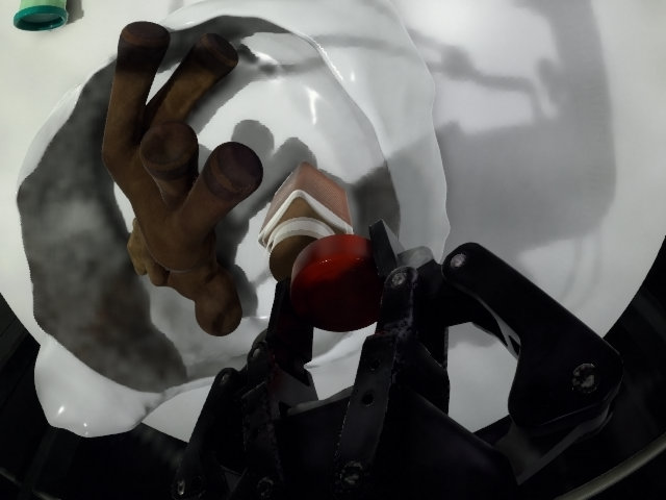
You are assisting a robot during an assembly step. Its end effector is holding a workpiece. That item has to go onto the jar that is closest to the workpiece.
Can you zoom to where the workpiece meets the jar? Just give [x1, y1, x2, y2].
[200, 90, 500, 390]
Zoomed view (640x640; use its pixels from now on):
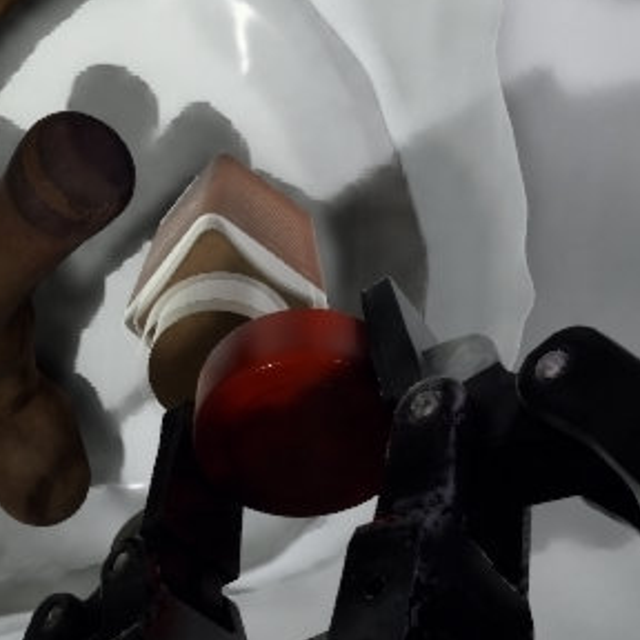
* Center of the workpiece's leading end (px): (302, 397)
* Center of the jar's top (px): (217, 374)
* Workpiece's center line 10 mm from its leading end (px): (304, 429)
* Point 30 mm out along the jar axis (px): (208, 457)
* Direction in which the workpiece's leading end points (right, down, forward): [-0.02, -0.57, 0.82]
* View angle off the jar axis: 32°
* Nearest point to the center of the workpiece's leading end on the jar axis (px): (213, 410)
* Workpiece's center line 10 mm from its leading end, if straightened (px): (305, 425)
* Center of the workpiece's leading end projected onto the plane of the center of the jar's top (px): (300, 361)

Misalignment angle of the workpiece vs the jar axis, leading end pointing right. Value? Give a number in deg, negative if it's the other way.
0

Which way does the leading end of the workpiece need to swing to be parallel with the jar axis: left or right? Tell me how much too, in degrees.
0°

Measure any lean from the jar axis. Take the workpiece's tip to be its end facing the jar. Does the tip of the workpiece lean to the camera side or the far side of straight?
It leans to the camera side, by 6°.

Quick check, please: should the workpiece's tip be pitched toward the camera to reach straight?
No

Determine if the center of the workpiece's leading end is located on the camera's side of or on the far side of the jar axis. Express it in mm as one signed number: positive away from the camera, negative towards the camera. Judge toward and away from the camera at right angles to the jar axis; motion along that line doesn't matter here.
-4

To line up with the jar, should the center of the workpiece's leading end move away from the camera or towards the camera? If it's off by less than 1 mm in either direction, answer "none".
Away
